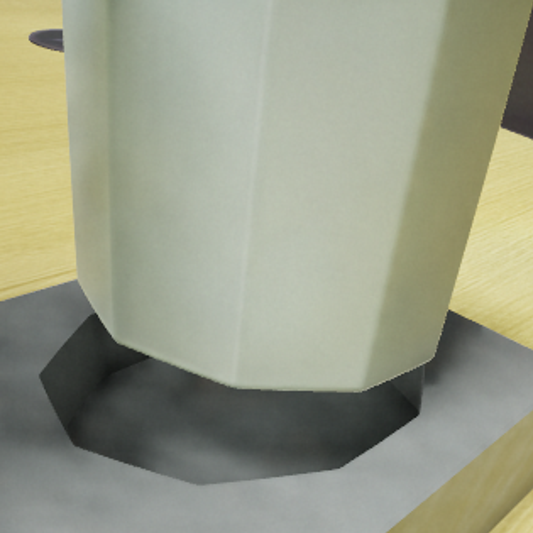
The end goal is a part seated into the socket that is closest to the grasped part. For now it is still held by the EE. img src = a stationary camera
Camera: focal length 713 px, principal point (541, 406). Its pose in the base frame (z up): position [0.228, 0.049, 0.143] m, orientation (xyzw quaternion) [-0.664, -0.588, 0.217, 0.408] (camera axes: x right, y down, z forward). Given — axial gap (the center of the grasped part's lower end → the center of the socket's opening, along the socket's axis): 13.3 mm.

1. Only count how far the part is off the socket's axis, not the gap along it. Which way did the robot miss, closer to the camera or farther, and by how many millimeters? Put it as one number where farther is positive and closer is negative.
+7.5 mm
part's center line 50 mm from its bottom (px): (303, 88)
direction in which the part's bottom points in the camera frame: [-0.30, 0.81, 0.51]
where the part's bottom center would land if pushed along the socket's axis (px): (278, 346)

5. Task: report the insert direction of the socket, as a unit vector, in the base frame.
[0.00, 0.00, -1.00]

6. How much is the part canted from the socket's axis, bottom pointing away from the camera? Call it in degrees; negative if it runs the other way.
-1.5

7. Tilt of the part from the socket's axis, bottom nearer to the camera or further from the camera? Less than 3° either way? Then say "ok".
ok

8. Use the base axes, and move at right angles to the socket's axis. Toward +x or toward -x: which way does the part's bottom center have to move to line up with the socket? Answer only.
+x
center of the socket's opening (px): (251, 363)
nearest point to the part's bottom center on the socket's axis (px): (249, 316)

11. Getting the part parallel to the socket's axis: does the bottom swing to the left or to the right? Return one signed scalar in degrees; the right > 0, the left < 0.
7.2

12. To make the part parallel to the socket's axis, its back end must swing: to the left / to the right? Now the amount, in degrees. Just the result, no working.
left, 7.2°
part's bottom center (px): (277, 300)

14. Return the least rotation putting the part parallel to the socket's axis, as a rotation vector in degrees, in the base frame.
[7, 2, 0]

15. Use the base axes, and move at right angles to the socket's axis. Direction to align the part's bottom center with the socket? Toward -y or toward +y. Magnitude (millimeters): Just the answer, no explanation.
-y, 5.5 mm
